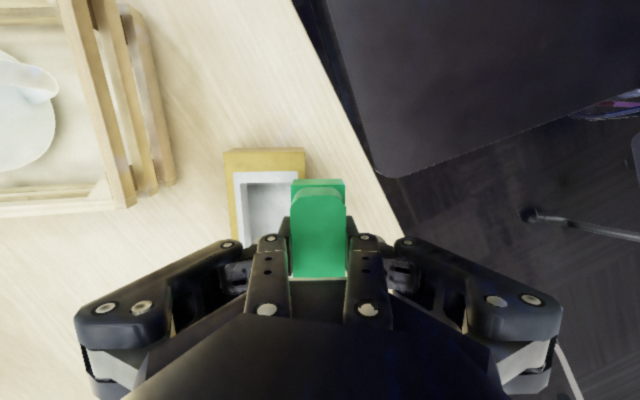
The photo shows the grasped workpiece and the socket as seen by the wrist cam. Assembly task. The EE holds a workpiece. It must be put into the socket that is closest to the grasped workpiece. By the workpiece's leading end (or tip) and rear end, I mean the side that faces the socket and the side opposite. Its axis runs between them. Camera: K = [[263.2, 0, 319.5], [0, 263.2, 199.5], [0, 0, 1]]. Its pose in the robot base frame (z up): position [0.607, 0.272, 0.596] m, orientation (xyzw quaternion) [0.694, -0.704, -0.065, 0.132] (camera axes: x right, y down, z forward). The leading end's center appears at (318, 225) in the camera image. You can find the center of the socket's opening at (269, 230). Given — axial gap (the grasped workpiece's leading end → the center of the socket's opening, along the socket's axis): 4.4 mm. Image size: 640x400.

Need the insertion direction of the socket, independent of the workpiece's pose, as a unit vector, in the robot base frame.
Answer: [0.00, 0.00, -1.00]
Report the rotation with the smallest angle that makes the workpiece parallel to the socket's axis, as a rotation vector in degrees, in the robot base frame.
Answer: [5, -1, 0]
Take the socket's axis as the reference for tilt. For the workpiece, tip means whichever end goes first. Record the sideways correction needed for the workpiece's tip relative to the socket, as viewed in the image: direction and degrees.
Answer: Left, 4.9°
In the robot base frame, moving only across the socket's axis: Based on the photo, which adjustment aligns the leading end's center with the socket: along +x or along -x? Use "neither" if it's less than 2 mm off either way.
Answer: -x
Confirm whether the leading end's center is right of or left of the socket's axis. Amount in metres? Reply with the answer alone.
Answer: 0.033 m right
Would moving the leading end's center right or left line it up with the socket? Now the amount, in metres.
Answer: 0.033 m left
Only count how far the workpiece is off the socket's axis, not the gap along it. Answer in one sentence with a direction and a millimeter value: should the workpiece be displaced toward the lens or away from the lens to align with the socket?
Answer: It should be displaced 5 mm away from the lens.
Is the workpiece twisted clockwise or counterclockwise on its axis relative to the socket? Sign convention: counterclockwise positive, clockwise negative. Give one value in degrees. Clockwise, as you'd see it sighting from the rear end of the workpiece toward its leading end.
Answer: 0.6
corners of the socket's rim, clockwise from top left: (239, 183), (292, 182), (295, 271), (247, 274)
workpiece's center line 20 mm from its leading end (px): (318, 237)
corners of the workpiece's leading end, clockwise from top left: (293, 179), (342, 178), (341, 267), (296, 268)
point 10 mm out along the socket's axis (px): (267, 236)
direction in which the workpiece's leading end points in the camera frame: [-0.01, -0.25, 0.97]
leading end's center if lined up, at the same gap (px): (268, 232)
